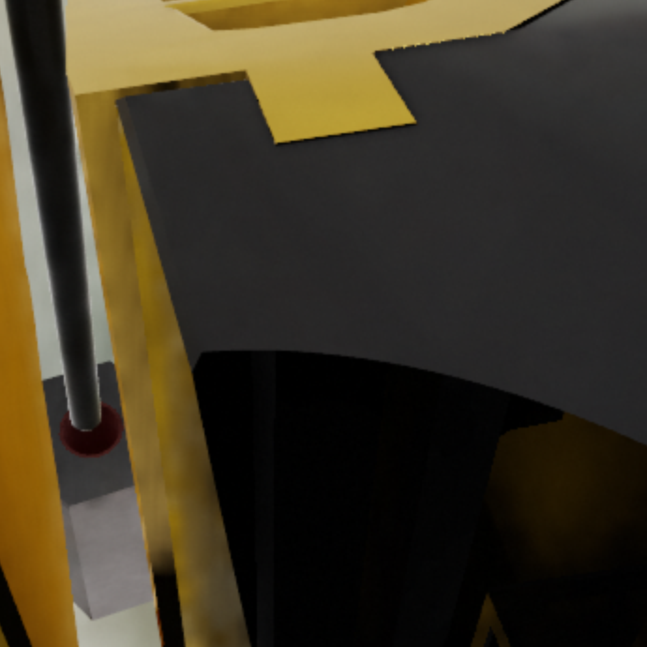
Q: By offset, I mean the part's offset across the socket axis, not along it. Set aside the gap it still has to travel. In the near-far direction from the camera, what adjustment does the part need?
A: Move it farther from the camera.
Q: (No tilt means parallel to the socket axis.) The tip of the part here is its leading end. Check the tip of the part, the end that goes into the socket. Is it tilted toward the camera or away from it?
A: Toward the camera
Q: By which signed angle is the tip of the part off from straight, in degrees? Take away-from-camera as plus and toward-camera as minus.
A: -5°
